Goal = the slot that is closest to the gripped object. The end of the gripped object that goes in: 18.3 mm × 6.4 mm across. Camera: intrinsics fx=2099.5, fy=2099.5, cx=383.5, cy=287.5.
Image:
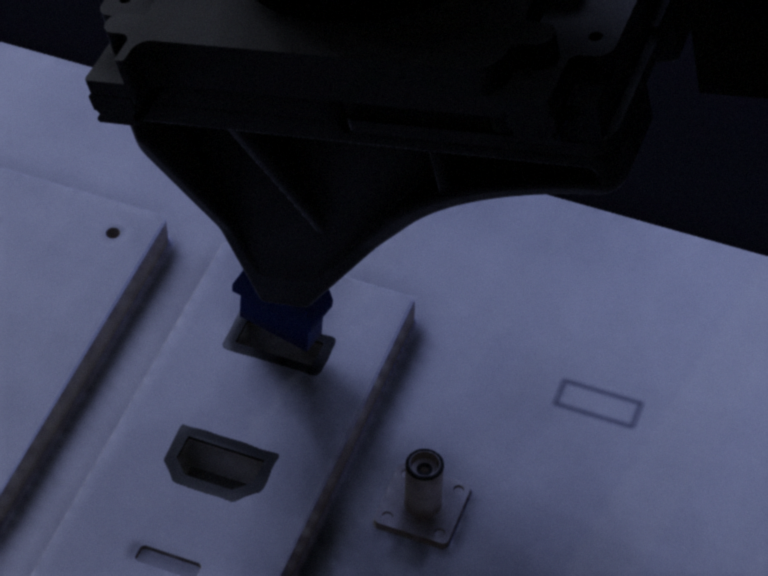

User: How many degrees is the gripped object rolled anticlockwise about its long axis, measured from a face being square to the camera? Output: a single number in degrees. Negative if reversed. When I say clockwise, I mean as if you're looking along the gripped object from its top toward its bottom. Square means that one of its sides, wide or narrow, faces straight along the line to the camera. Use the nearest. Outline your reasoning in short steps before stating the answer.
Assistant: Across its bottom, its midline runs from (247, 307) to (314, 342)
Square to the camera, that would run from (240, 322) to (320, 327)
So it's rolled about 30° clockwise
So: -30
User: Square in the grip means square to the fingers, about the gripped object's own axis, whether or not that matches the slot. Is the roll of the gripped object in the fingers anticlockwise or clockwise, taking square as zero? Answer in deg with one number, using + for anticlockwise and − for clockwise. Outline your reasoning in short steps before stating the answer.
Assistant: Across its bottom, its midline runs from (247, 307) to (314, 342)
Square in the fingers, that would run from (244, 311) to (317, 337)
So it's rolled about 10° clockwise
So: -10
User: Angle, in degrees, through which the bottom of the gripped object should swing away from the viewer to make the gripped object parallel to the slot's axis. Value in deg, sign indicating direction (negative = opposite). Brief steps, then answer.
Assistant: Bottom at (280, 324)
10 mm back along its center line: (282, 297)
If it were straight, that would be at (279, 296)
The difference has a component of 0.6 px toward the viewer
At about 3.38 px/mm, that's 0.6 / 3.38 = 0.2 mm
Its top leans asin(0.2 / 10) = 1° that way, so its bottom points away from the viewer
So: -1
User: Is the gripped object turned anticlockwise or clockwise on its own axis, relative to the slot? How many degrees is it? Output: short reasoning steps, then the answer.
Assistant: Across its bottom, its midline runs from (247, 307) to (314, 342)
Matched to the slot, that would run from (244, 311) to (317, 337)
So it's rolled about 10° clockwise
So: clockwise, 10°
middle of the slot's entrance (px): (279, 342)
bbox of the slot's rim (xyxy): [234, 319, 324, 366]
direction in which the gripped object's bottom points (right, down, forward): [-0.08, 0.64, 0.77]
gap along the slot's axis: 7.1 mm
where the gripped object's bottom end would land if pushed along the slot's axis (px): (281, 344)
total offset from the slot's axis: 0.7 mm
